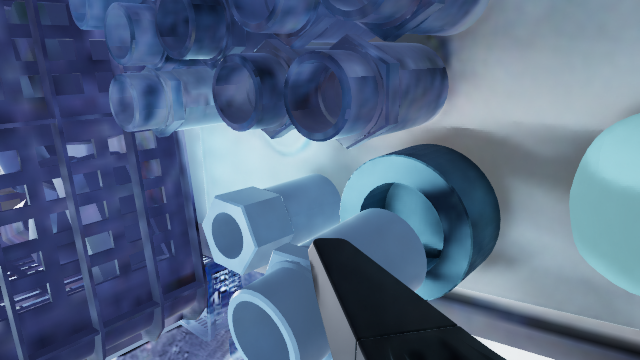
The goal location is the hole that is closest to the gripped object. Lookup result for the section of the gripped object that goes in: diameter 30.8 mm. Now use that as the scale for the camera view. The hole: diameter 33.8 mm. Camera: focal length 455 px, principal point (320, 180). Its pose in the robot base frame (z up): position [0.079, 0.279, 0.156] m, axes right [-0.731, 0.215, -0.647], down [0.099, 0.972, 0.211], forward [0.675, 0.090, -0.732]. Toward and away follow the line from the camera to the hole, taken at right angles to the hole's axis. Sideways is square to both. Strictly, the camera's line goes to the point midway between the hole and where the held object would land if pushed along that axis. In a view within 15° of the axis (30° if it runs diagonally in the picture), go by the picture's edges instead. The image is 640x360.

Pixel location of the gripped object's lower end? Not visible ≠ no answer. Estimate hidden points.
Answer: (385, 251)
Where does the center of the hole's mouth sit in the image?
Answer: (398, 229)
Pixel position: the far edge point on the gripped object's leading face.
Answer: (357, 267)
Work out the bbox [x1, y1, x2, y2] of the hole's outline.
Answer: [359, 182, 443, 275]
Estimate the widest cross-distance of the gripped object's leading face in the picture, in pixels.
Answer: 95 px
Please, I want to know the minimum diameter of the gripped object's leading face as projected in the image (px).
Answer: 69 px
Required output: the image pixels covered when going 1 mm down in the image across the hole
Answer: 2.9
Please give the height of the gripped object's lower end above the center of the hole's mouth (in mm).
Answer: 12.0 mm
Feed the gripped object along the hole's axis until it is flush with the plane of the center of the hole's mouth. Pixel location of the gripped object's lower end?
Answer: (404, 240)
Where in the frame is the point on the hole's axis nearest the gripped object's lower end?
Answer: (379, 240)
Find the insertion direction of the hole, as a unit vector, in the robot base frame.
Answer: [0.00, 0.00, -1.00]
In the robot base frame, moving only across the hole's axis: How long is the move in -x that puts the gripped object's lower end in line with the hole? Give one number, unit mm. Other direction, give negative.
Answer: -1.5
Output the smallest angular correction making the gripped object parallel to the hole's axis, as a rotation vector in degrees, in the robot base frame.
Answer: [4, -2, 0]
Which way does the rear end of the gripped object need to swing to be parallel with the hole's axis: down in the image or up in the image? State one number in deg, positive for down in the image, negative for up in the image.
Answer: -3
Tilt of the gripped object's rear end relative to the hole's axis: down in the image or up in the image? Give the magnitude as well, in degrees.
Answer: Down, 3 deg
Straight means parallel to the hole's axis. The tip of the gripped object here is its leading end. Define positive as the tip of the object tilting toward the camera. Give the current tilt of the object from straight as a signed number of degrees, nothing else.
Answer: 3
